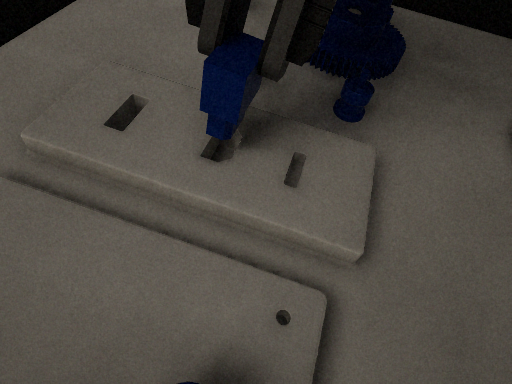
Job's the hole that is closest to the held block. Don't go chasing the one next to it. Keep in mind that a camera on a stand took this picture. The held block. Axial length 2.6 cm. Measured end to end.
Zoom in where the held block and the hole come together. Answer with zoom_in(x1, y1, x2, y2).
zoom_in(150, 10, 330, 190)
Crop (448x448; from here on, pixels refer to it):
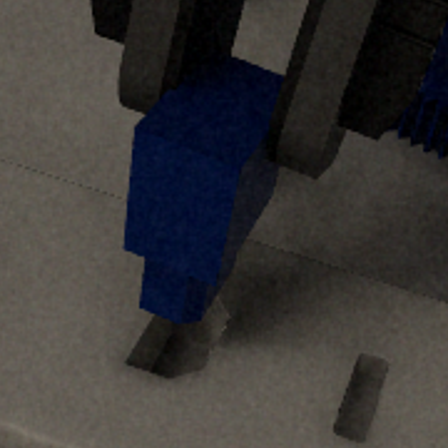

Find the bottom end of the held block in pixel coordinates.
[191, 282]

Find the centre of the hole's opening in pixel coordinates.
[183, 330]

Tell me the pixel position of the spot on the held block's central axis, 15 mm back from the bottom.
[208, 188]

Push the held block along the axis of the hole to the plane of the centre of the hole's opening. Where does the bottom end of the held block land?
[187, 328]

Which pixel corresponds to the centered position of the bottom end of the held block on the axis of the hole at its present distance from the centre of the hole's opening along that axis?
[187, 284]

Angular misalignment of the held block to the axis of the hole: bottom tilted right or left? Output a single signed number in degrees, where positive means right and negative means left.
-4

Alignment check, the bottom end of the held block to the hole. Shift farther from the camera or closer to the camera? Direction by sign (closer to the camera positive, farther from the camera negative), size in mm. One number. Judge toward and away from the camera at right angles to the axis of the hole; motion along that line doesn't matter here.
0.5

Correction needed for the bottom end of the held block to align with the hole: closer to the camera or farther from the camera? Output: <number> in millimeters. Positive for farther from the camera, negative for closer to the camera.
-0.5

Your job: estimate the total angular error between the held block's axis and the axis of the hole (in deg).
4
